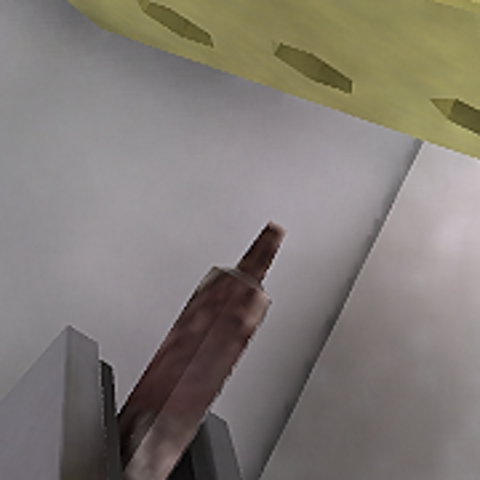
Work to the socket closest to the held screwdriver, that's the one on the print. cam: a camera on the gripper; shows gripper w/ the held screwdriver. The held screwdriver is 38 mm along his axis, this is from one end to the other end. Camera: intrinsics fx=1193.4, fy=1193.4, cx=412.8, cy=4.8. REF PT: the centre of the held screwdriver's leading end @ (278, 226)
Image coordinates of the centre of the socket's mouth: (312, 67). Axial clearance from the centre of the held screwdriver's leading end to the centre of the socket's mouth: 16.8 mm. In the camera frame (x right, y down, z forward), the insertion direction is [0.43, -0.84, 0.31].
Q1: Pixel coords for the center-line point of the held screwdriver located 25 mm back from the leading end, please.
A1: (143, 446)

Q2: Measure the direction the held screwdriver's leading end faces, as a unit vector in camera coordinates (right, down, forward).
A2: [0.49, -0.80, 0.35]

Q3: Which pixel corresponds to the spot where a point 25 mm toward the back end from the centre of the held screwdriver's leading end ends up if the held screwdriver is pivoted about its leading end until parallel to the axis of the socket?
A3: (159, 454)

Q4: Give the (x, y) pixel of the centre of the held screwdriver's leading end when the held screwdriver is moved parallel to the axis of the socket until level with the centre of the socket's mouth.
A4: (350, 87)

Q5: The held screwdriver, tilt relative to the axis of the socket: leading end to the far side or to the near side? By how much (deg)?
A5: far side, 2°

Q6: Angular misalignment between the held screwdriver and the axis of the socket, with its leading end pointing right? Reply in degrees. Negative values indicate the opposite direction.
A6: 4

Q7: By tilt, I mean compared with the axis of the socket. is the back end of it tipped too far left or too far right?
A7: left
